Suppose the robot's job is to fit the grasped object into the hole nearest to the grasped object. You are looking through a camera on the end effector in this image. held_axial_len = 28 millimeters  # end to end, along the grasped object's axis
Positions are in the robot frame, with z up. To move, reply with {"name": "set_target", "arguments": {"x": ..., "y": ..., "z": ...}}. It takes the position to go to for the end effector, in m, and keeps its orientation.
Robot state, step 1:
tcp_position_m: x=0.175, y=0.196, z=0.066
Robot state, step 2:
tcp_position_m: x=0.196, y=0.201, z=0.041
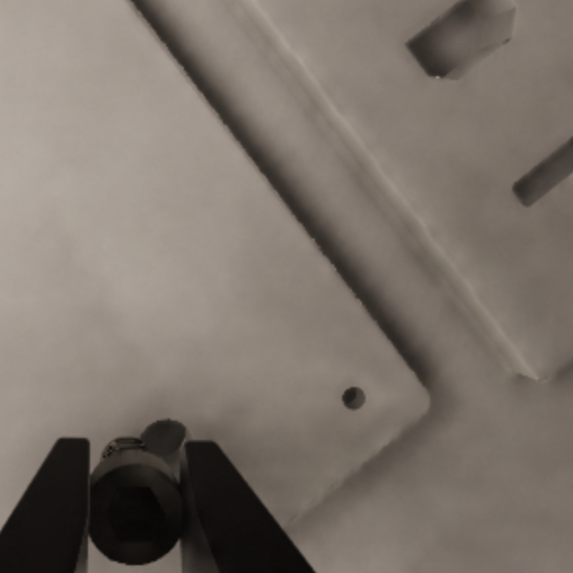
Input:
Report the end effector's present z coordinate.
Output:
0.041 m
